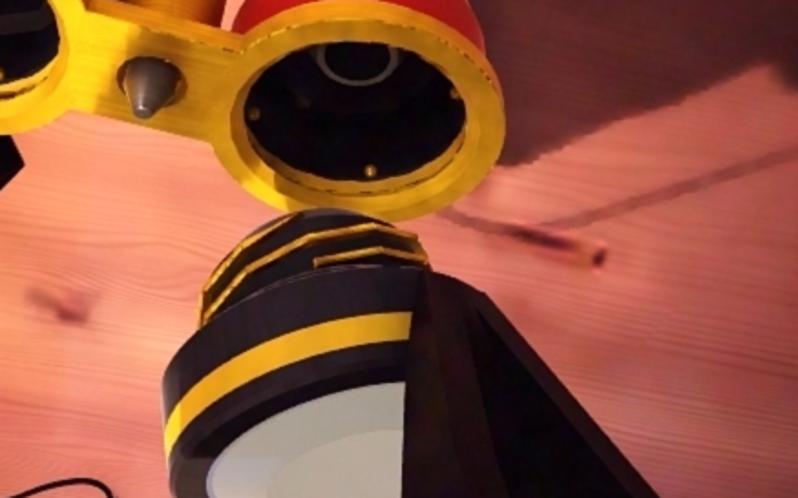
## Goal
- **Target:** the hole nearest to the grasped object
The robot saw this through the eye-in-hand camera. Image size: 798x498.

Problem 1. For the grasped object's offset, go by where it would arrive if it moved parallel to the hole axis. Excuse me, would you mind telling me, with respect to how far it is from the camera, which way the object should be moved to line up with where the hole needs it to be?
Nearer the camera
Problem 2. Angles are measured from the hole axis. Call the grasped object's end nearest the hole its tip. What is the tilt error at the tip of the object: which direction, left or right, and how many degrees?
Left, 15°
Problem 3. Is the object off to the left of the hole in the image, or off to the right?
It's off to the left.
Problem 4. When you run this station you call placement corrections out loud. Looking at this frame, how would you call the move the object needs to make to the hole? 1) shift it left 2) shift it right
2
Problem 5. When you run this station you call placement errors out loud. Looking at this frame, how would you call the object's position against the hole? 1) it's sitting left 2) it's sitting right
1
